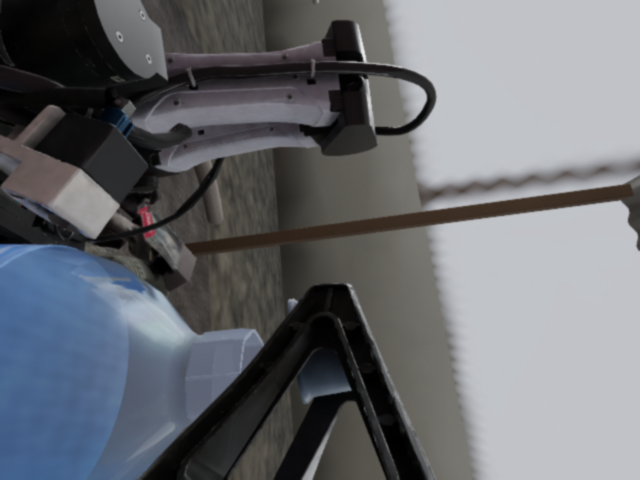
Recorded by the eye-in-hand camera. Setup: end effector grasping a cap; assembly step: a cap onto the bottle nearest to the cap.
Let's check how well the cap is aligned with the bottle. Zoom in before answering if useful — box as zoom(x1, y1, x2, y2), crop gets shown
zoom(150, 230, 390, 470)
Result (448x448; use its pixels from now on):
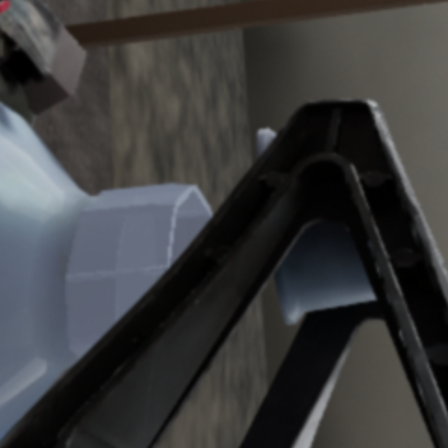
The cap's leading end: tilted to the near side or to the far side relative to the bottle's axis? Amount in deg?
6.2° to the near side
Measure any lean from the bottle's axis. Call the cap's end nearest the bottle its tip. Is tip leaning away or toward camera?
toward
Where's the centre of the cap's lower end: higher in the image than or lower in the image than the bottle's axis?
higher
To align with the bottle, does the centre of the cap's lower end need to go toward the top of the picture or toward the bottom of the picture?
down
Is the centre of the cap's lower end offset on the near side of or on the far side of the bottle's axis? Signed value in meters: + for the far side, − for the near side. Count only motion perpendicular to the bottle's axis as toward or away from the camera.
0.0073
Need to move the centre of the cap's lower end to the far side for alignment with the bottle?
no
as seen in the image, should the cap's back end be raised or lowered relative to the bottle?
it should be lowered.
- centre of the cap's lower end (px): (273, 224)
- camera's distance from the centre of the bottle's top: 12.6 cm
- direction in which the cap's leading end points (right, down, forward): [-0.99, 0.16, -0.03]
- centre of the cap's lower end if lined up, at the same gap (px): (267, 261)
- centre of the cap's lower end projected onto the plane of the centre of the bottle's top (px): (207, 230)
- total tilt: 7.3°
